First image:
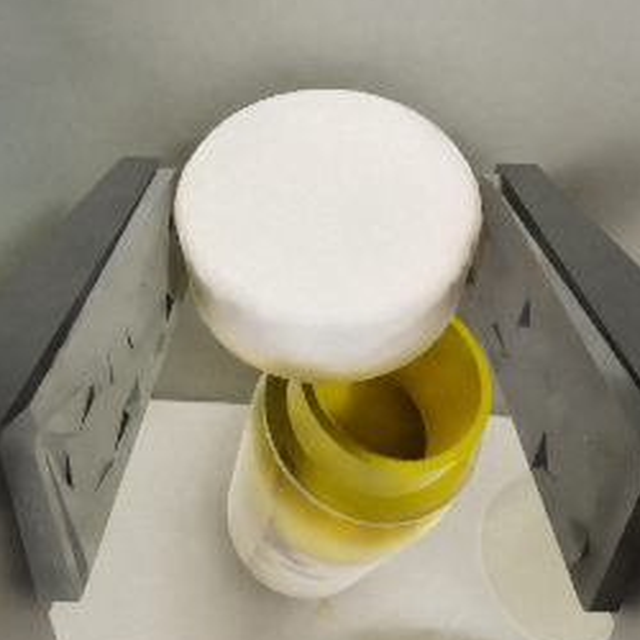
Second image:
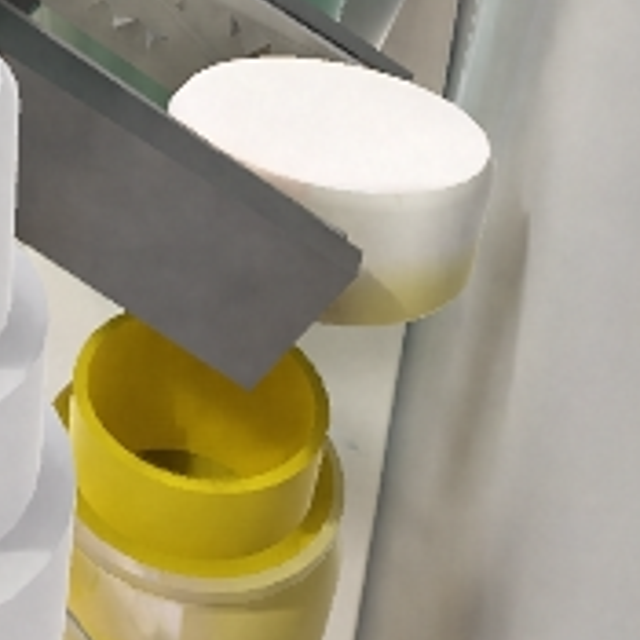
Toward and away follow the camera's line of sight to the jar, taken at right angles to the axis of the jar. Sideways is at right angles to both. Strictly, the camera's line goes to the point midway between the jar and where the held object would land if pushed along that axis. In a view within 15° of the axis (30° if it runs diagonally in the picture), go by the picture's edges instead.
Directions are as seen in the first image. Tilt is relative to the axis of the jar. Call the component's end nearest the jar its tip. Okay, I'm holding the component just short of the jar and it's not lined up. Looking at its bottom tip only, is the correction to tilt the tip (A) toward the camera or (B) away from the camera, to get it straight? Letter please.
A
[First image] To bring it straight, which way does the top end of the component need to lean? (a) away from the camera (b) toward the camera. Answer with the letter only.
a
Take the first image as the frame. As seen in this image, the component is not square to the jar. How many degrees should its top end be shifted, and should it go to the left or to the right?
9 degrees, to the right
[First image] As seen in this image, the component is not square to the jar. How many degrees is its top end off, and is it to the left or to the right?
9 degrees, to the left
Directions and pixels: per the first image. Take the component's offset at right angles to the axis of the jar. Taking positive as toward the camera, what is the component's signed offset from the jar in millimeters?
-1 mm
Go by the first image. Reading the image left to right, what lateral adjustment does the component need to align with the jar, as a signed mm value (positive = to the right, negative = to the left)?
+14 mm
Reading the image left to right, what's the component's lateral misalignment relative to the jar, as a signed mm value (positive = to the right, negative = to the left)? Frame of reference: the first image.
-14 mm
